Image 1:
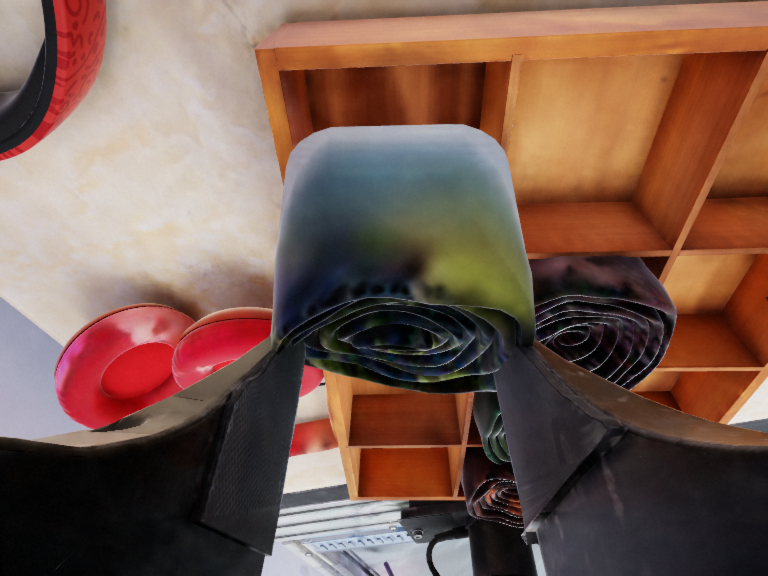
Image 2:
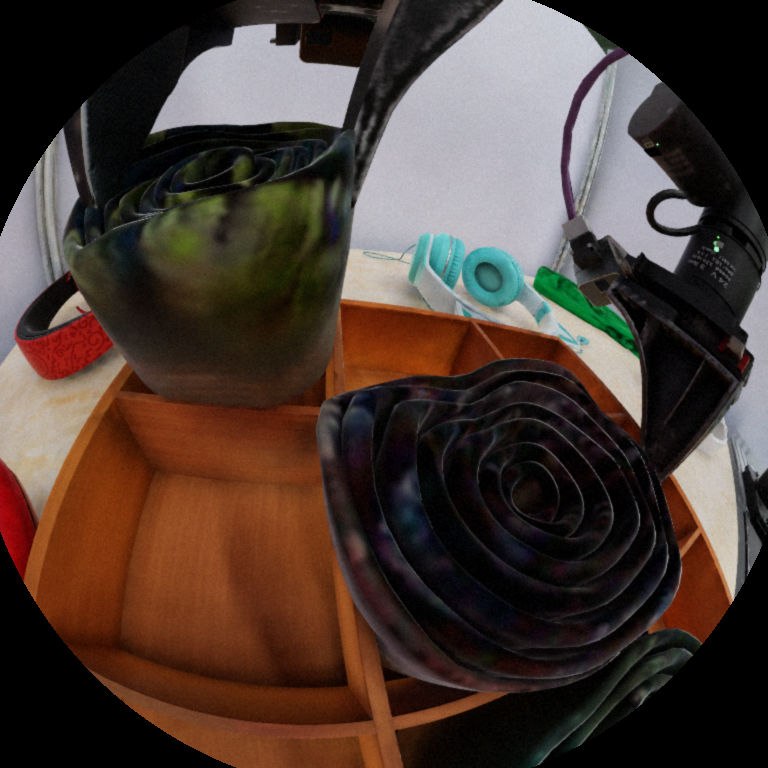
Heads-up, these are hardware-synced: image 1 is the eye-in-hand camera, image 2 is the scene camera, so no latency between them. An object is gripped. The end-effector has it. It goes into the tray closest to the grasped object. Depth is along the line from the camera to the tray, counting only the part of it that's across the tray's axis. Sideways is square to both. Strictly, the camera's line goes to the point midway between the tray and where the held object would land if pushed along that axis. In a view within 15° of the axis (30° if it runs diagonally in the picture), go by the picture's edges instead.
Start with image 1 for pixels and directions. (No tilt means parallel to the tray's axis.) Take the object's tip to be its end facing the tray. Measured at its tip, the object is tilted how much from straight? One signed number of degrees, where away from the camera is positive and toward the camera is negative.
-21°

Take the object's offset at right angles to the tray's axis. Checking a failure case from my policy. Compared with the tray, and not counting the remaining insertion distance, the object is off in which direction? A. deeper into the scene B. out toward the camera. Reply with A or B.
A

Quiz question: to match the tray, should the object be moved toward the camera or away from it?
Toward it
